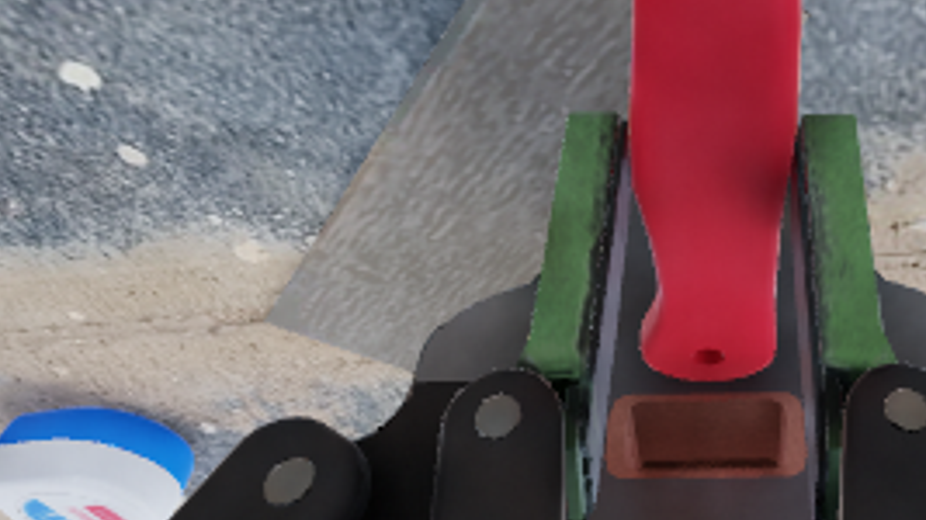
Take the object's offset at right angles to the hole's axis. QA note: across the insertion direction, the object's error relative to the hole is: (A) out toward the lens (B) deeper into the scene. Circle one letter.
B
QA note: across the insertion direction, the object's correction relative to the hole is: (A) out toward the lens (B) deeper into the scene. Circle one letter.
A
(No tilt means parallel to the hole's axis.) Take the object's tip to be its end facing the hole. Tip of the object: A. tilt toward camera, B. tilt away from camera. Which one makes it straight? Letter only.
A
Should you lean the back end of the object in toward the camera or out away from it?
away
